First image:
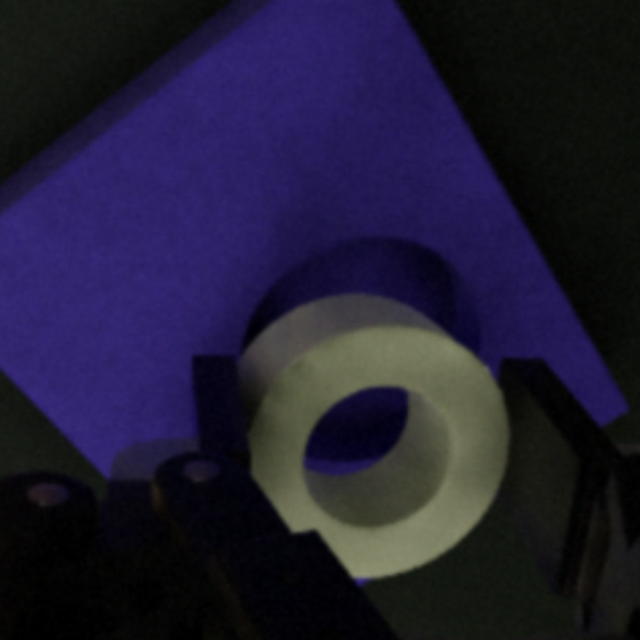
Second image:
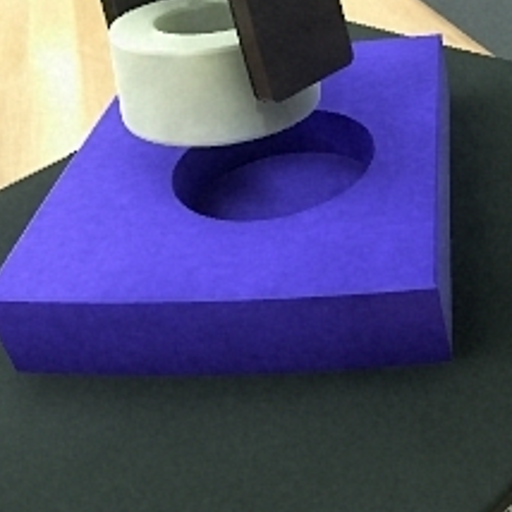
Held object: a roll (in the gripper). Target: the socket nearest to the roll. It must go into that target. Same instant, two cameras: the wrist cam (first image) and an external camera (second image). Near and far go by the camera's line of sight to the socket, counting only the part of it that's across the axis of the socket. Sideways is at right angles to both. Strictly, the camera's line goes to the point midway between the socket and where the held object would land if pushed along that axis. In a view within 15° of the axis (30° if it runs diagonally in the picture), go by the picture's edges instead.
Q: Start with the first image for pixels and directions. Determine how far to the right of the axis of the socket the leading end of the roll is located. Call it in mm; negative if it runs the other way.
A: -9
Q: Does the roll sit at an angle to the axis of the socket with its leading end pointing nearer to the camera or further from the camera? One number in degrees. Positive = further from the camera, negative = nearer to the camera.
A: 6
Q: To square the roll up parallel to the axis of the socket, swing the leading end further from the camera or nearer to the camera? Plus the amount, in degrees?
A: 6° nearer
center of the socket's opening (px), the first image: (361, 355)
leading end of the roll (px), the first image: (343, 413)
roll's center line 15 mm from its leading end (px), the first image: (369, 446)
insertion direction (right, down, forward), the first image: [-0.15, -0.46, 0.87]
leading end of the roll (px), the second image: (221, 105)
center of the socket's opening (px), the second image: (271, 160)
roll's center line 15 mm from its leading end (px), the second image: (212, 38)
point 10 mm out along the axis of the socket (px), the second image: (262, 120)
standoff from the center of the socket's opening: 14 mm
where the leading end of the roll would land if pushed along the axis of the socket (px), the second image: (235, 160)
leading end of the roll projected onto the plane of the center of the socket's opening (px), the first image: (322, 379)
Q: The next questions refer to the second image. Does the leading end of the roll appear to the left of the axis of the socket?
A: yes
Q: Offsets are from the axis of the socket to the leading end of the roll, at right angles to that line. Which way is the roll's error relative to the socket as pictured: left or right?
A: Left
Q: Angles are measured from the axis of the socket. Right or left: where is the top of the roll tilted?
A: right
